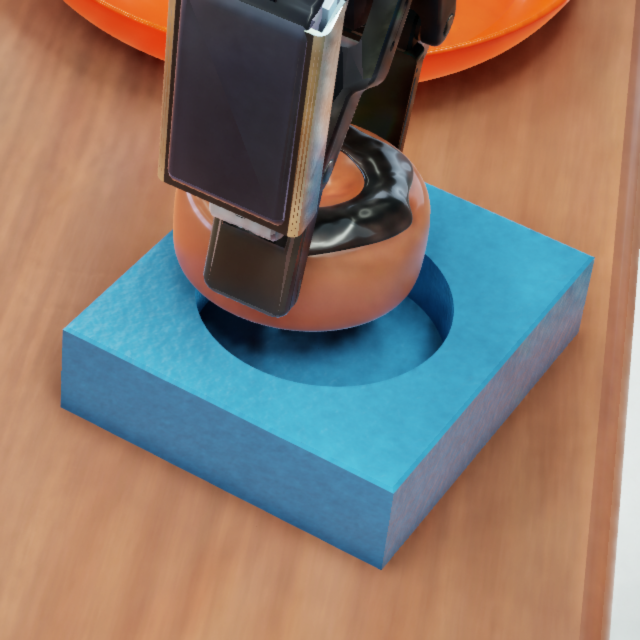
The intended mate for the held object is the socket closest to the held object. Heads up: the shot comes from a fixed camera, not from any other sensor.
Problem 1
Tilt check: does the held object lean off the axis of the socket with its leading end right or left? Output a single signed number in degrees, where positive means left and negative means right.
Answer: +1.5
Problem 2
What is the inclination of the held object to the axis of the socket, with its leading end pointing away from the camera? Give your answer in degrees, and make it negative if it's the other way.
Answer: -3.1
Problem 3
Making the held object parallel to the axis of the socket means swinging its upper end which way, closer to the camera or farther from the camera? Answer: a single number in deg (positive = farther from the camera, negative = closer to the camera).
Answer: -3.1
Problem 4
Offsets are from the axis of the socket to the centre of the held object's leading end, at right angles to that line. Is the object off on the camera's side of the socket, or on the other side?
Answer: the other side
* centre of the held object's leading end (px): [296, 258]
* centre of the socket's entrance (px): [324, 297]
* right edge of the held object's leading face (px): [416, 275]
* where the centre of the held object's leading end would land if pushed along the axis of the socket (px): [295, 263]
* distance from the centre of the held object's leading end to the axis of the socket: 13.5 mm
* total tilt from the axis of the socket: 3.5°
